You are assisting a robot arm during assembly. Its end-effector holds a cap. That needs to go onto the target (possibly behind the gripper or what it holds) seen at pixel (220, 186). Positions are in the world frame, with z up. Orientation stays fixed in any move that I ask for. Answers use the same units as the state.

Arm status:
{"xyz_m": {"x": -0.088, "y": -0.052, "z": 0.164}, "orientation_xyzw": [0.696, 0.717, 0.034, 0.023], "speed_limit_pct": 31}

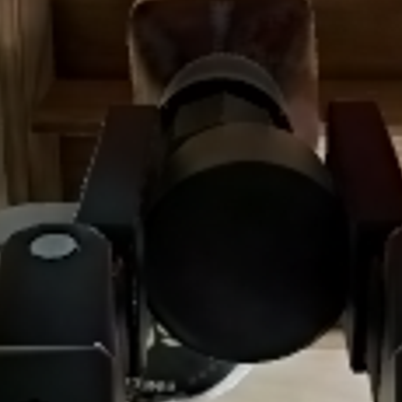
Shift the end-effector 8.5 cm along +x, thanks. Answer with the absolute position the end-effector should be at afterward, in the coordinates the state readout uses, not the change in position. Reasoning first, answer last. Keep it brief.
Now at {"x": -0.088, "y": -0.052, "z": 0.164}
Move by {"x": 0.085, "y": 0.000, "z": 0.000}
x: -0.088 + 0.085 = -0.003
y: -0.052 + 0.000 = -0.052
z: 0.164 + 0.000 = 0.164
=> {"x": -0.003, "y": -0.052, "z": 0.164}
